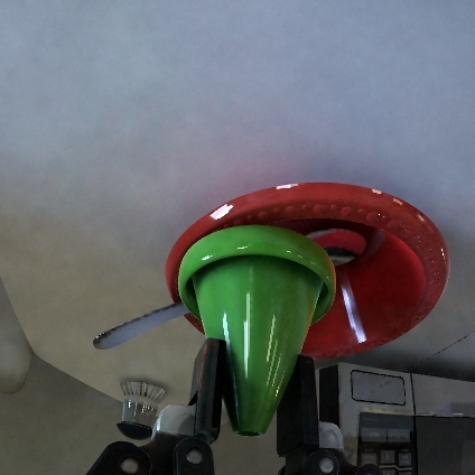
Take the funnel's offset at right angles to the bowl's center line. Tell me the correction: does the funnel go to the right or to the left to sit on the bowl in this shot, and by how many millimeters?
To the right, 25 millimeters
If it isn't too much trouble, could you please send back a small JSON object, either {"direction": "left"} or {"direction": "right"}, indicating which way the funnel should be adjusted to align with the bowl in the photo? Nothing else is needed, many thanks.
{"direction": "right"}
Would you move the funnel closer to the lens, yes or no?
No
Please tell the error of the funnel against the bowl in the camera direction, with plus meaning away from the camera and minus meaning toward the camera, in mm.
-28 mm
